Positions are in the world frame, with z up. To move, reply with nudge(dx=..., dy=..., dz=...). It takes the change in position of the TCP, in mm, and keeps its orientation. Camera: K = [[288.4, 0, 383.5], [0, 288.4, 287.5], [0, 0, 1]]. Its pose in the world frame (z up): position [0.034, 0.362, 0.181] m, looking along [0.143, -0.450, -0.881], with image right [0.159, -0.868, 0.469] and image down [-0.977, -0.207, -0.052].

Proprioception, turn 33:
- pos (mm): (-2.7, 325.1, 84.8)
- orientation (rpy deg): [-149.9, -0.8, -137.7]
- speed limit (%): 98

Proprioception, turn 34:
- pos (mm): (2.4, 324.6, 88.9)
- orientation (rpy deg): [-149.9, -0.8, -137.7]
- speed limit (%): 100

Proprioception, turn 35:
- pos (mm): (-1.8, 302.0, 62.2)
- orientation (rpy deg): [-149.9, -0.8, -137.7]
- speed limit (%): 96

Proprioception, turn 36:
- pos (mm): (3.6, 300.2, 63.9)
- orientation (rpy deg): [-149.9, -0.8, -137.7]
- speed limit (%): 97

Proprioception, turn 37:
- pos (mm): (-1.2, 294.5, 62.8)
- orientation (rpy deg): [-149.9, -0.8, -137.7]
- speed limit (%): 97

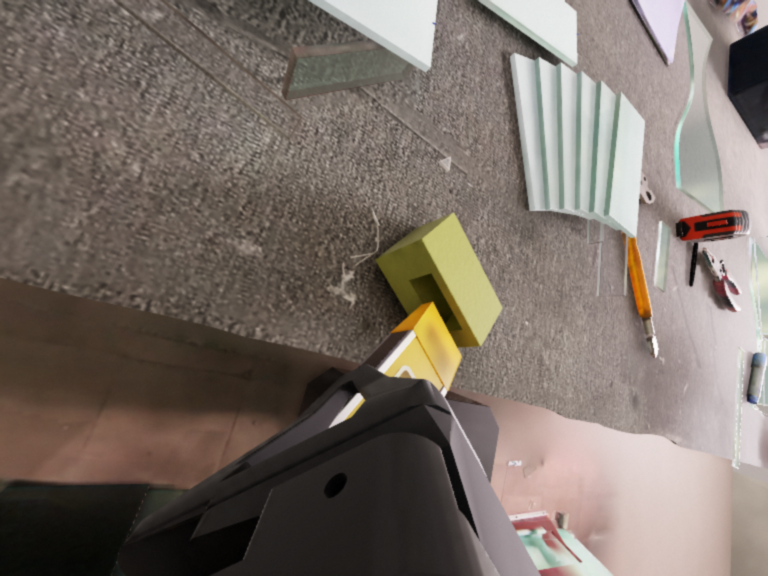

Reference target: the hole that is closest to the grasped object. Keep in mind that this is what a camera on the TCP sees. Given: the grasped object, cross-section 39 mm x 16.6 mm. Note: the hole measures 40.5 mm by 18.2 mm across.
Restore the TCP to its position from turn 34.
nudge(dx=3.6, dy=30.1, dz=26.1)

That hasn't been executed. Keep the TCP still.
nudge(dx=0.0, dy=0.0, dz=0.0)

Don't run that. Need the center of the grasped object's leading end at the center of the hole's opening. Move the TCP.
nudge(dx=14.8, dy=3.5, dz=-5.3)
